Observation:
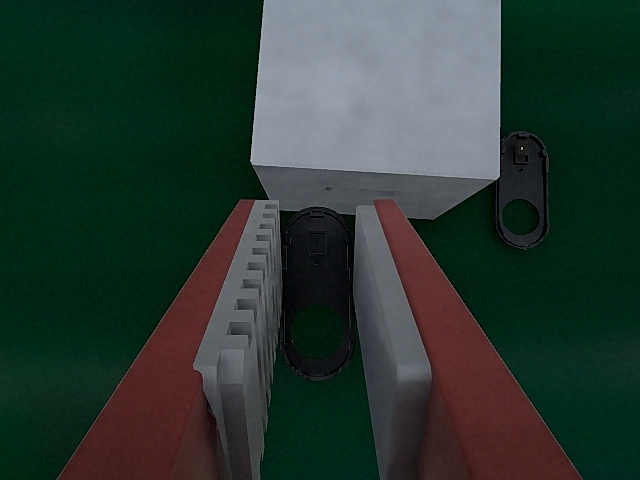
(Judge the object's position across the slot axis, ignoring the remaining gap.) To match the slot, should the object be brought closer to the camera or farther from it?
Farther
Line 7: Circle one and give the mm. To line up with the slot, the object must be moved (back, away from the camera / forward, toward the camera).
Back, away from the camera, 8 mm
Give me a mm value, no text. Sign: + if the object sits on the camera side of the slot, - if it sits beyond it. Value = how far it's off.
8
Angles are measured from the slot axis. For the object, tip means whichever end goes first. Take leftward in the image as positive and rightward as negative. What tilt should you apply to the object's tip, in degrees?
-4°
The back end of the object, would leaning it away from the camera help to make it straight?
No
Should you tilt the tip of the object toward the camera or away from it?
away
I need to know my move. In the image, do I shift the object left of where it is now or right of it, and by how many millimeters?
Right of it, 9 mm
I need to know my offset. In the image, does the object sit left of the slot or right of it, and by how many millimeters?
Left of it, 9 mm
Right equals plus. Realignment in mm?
9 mm
